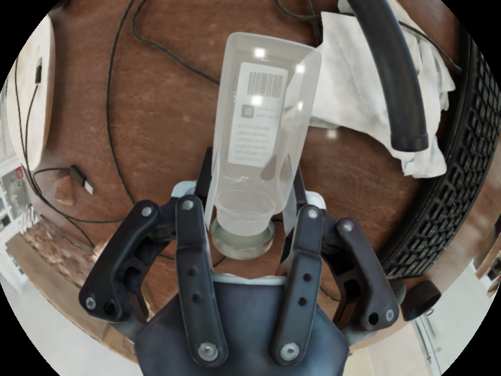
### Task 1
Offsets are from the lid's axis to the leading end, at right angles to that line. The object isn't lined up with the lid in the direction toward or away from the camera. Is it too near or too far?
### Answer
Too far
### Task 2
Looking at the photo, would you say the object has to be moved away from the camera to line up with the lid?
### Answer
No
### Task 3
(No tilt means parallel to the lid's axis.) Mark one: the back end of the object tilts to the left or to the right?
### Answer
right
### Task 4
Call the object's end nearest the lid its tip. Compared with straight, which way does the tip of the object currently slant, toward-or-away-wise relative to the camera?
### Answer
Away from the camera
